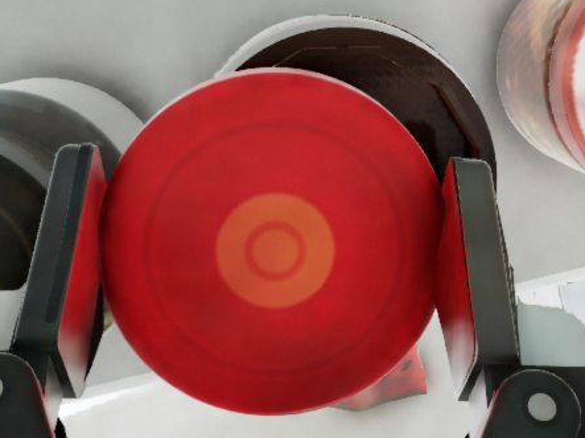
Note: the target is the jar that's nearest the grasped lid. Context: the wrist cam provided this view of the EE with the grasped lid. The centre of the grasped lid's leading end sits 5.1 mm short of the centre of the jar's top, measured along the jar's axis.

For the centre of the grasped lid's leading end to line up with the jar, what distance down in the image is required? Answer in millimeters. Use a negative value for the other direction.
-7.5
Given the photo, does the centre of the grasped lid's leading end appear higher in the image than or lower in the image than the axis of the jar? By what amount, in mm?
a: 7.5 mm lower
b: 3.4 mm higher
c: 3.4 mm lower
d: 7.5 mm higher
a
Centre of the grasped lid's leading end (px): [274, 234]
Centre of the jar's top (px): [346, 190]
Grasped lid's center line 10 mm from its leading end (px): [275, 249]
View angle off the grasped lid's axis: 15°
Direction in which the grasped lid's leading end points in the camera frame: [-0.06, -0.13, 0.99]
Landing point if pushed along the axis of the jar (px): [274, 228]
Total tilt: 2°
